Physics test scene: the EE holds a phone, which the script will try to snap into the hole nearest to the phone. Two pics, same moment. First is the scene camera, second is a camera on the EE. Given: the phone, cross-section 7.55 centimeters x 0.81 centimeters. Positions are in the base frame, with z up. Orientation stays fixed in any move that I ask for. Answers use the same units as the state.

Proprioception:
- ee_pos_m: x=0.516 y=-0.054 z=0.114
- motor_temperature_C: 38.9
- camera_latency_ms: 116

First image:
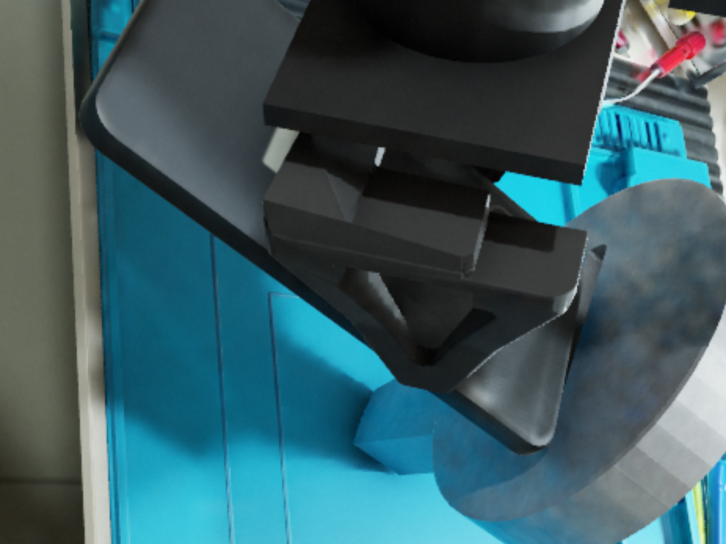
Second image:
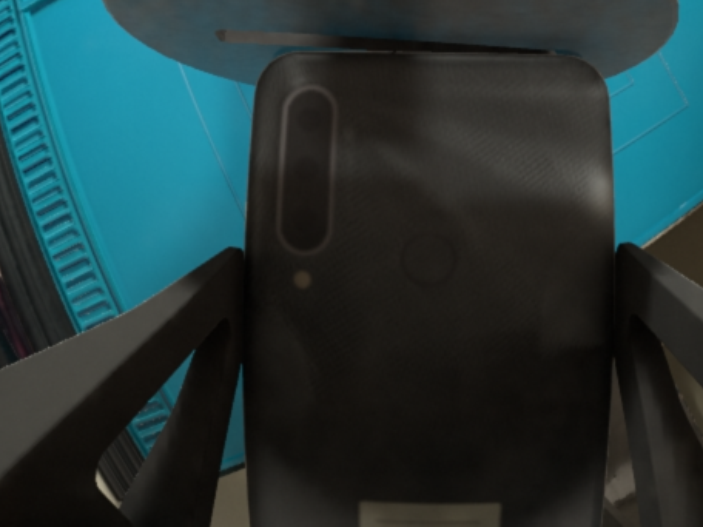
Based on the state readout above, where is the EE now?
x=0.516 y=-0.054 z=0.114
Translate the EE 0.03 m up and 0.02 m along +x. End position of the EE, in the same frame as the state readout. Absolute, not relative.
x=0.536 y=-0.054 z=0.144
